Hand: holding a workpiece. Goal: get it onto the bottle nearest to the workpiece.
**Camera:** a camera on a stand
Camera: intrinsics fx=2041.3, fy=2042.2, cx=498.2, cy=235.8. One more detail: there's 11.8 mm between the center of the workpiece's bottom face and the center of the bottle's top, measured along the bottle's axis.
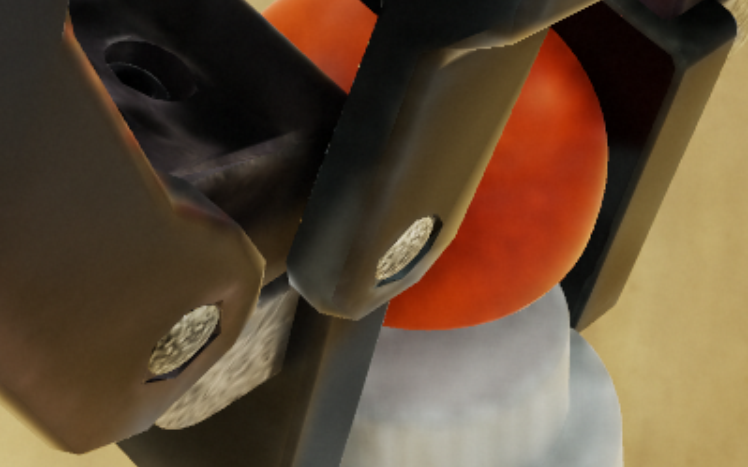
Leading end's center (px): (401, 171)
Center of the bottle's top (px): (428, 313)
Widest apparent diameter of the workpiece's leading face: 399 px
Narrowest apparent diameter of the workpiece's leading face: 300 px
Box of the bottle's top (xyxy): [285, 216, 570, 421]
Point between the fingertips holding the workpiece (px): (366, 355)
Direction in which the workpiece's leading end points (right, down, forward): [-0.22, 0.61, 0.76]
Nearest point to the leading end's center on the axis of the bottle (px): (422, 202)
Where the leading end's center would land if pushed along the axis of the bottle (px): (407, 282)
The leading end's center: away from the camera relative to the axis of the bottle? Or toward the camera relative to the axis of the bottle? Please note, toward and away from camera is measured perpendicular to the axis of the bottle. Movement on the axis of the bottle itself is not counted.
Away
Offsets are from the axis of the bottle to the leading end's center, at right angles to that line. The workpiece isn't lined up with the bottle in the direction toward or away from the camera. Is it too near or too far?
Too far
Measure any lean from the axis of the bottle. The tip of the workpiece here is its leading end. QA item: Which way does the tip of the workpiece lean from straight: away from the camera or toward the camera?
The tip leans 8° away from the camera.
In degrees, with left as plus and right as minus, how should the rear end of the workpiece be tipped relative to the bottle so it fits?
+13°
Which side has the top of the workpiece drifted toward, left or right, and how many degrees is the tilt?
Right, 13°
